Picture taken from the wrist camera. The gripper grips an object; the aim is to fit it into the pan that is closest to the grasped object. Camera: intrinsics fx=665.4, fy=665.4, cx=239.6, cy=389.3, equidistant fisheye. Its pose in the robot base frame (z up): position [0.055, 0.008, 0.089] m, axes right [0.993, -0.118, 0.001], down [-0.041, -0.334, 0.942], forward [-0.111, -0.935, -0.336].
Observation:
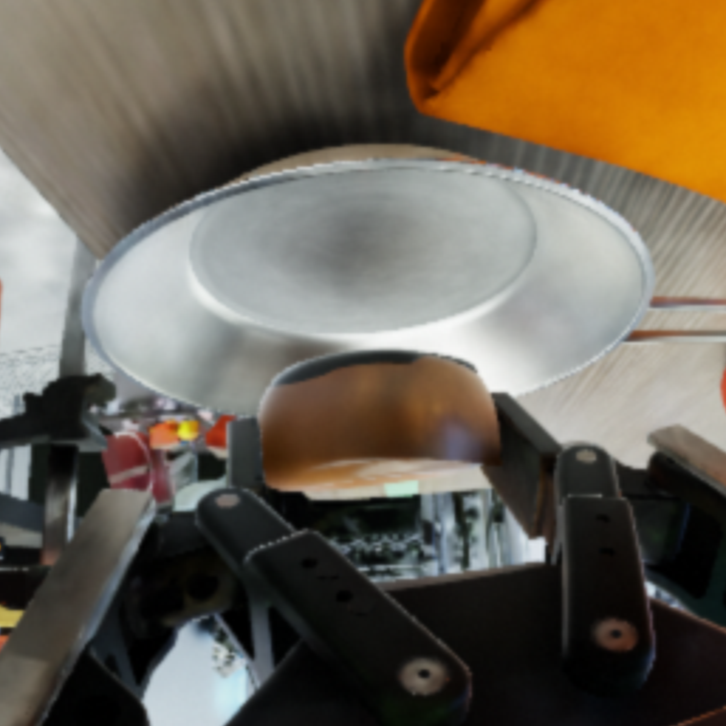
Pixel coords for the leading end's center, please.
(372, 367)
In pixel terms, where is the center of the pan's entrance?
(371, 340)
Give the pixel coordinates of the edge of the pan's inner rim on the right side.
(627, 322)
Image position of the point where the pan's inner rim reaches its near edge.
(354, 172)
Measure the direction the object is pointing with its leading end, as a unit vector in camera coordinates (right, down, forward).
[-0.05, -0.98, 0.21]
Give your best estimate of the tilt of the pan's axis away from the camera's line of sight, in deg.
67°
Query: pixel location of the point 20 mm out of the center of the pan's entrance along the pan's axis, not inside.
(377, 420)
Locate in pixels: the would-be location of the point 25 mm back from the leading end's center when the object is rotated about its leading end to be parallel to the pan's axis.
(379, 464)
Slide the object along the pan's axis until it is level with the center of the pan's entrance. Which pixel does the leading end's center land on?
(371, 355)
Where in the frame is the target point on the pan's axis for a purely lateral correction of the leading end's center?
(372, 353)
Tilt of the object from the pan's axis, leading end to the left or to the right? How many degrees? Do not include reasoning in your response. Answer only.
Left, 1°
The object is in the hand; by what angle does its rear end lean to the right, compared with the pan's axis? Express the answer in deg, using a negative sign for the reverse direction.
1
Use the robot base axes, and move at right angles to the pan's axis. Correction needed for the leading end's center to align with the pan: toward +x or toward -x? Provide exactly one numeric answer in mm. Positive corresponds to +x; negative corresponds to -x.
-0.7
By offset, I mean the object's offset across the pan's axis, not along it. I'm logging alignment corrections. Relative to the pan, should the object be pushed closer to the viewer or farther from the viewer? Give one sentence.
It should be pushed closer to the viewer.
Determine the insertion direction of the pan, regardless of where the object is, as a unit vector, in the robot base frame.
[0.00, 0.00, -1.00]
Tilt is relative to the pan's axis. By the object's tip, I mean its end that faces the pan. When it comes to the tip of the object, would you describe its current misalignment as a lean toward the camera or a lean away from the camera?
Toward
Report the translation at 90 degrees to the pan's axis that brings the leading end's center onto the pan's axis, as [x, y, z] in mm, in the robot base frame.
[-0.7, 9.5, 0.0]
